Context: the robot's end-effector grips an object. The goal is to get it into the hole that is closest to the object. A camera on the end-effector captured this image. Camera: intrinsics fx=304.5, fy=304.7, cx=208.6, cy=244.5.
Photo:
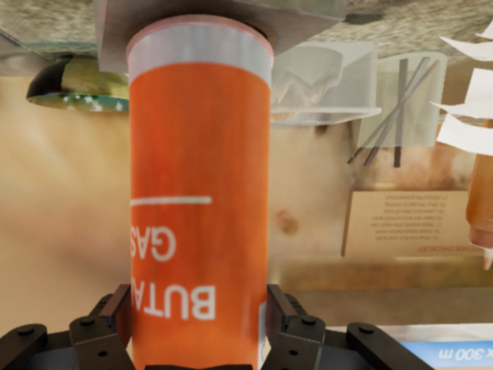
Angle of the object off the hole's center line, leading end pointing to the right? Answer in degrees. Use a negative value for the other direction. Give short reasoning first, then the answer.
Leading end at (200, 62)
50 mm back along its center line: (199, 172)
If it were straight, that would be at (201, 174)
The difference has a component of 1.2 px to the left
At about 2.05 px/mm, that's 1.2 / 2.05 = 0.6 mm
Its rear end leans asin(0.6 / 50) = 1° that way, so its leading end points to the right
So: 1
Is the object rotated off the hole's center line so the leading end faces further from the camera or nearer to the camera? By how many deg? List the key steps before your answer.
If it were straight, the object would be seen about 76° from end-on
It's seen about 63° from end-on
Its rear end leans 76 - 63 = 13° nearer to the camera, so its leading end points further from the camera
So: 13 deg further
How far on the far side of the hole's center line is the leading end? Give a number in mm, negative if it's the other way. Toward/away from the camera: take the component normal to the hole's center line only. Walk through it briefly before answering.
Leading end at (200, 62), hole at (201, 45)
Gap along the axis ≈ 12.1 mm
Pushed straight in, it lands at (200, 31)
Its miss has a component of 13.7 px nearer to the camera
Scale that way ≈ 0.77 px/mm
Offset = 13.7 / 0.77 = 17.8 mm
So: -17.8
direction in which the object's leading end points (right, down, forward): [0.01, -1.00, -0.07]
